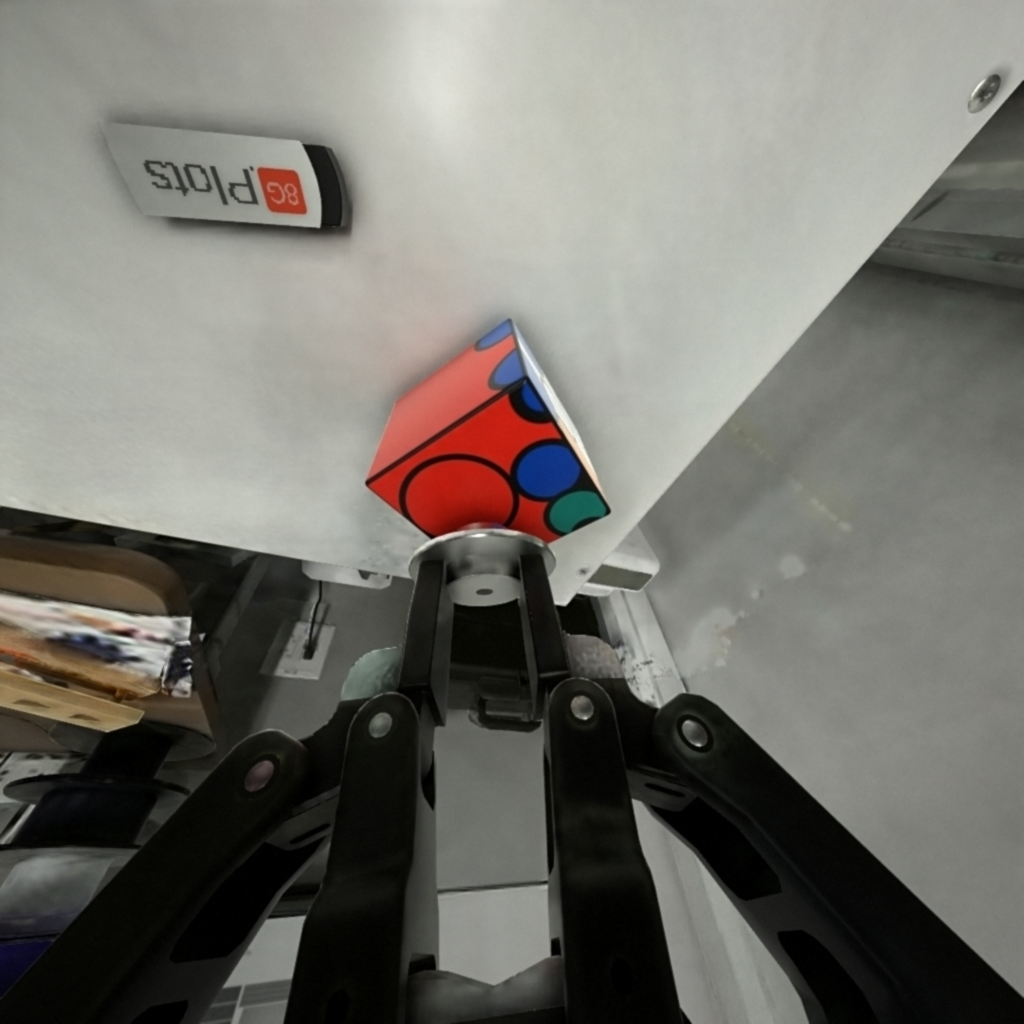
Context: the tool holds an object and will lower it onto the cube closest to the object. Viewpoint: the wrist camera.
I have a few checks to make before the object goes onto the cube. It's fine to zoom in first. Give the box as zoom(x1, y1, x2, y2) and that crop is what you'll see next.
zoom(230, 160, 760, 690)
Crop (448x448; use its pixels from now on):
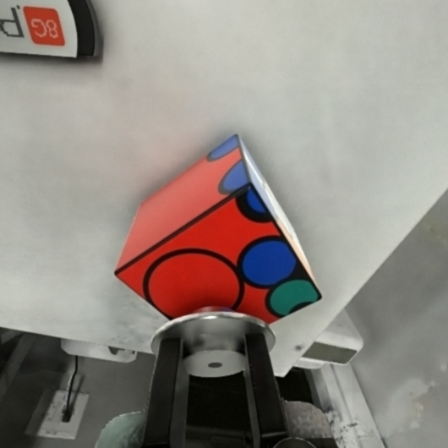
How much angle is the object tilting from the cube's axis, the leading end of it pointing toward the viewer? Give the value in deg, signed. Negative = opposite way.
14
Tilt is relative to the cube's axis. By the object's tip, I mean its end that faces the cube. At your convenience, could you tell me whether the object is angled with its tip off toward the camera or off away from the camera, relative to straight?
Toward
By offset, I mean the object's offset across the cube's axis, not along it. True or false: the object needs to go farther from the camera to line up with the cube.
False
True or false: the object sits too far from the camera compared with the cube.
True
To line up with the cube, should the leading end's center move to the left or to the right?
Right
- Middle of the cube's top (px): [225, 288]
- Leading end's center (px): [213, 319]
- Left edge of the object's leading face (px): [187, 321]
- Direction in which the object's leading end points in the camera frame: [-0.08, -0.83, 0.56]
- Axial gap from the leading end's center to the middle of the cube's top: 0.52 cm
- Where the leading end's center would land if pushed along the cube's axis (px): [213, 310]
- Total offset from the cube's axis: 1.21 cm
